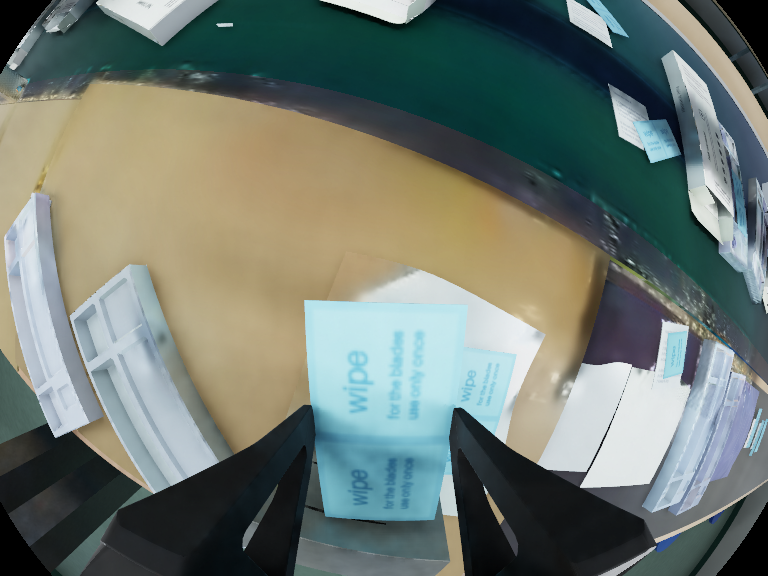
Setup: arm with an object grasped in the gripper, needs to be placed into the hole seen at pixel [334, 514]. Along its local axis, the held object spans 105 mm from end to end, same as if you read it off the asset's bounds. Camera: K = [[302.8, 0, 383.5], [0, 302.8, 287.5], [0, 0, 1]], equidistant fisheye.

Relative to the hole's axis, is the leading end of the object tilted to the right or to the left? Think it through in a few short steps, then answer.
Leading end at [379, 520]
50 mm back along its center line: [381, 445]
If it were straight, that would be at [418, 450]
The difference has a component of 35.2 px to the left
At about 2.64 px/mm, that's 35.2 / 2.64 = 13.3 mm
Its back end leans asin(13.3 / 50) = 15° that way, so its leading end points to the right
=> Right
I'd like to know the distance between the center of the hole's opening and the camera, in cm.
16.0 cm
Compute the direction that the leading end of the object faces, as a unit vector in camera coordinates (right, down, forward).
[-0.03, 0.98, 0.19]
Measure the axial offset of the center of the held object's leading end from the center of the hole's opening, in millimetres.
7.5
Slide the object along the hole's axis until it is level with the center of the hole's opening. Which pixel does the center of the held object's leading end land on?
[375, 527]
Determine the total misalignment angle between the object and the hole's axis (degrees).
16
